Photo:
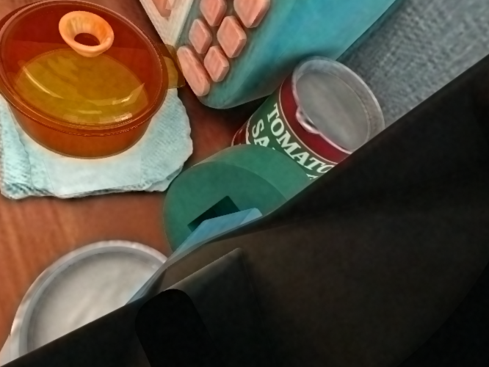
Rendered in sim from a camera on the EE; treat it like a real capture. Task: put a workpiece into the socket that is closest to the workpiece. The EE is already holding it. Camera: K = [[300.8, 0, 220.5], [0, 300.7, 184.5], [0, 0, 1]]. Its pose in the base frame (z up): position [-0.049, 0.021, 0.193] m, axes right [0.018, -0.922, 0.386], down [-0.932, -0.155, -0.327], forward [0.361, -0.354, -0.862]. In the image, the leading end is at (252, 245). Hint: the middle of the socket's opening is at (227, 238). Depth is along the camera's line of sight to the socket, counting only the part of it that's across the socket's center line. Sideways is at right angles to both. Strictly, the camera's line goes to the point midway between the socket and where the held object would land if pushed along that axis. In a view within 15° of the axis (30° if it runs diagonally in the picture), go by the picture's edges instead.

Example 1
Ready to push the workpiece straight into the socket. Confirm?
Not yet. Swing the workpiece's rear end 20° towards the camera, pivoting on its leading end. Turn it 10° counterclockwise, as seen from its rear end. Move the workpiece 9.6 mm left and 21.5 mm away from the camera. Then guide it straight in.
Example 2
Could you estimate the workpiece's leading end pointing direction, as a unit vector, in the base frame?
[0.76, -0.64, -0.11]
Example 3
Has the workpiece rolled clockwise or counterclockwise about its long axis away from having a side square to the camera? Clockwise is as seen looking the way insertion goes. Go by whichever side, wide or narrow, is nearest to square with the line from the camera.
clockwise
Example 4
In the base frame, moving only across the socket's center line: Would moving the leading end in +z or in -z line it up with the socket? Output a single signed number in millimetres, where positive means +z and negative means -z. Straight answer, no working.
-21.0
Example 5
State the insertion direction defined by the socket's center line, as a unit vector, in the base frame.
[0.62, -0.65, -0.43]
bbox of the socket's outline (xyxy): [186, 194, 272, 276]
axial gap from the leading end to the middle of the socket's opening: 19.9 mm
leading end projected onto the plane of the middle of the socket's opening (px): (270, 220)
